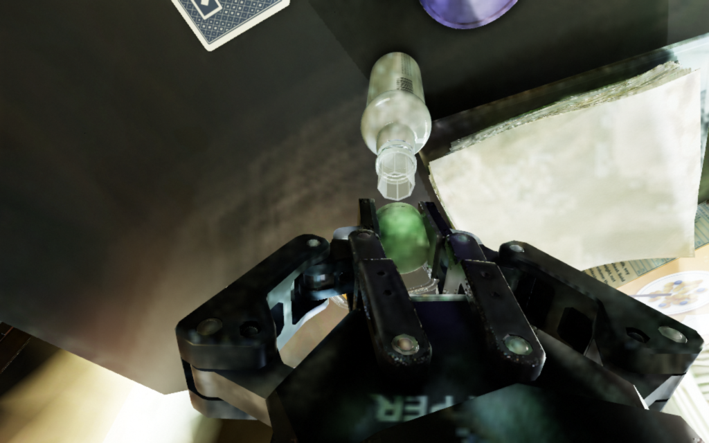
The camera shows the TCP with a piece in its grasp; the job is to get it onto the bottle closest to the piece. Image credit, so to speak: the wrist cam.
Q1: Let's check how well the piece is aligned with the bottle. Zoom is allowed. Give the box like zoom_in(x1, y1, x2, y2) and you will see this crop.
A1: zoom_in(300, 150, 440, 290)
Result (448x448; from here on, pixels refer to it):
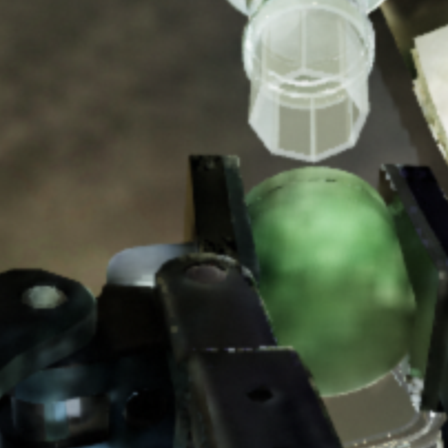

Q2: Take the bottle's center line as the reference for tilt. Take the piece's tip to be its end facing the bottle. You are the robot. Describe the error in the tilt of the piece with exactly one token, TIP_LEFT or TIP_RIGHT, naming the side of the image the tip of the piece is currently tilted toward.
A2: TIP_LEFT

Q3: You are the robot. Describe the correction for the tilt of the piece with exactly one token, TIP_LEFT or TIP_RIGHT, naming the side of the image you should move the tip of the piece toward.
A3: TIP_RIGHT

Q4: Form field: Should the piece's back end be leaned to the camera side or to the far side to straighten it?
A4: The back end should be leaned 6° to the far side.

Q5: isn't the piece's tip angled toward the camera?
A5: no

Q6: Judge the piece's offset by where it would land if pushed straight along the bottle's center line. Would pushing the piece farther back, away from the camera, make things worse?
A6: No

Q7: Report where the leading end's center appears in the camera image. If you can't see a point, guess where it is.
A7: [308, 234]

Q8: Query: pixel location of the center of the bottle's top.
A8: [308, 116]

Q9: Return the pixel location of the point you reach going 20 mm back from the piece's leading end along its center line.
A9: [325, 321]

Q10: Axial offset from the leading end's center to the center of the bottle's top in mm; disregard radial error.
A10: 31.3 mm

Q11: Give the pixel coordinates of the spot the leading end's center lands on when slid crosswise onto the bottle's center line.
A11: [309, 241]

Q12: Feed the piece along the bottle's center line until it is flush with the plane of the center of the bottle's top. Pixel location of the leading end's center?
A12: [307, 109]
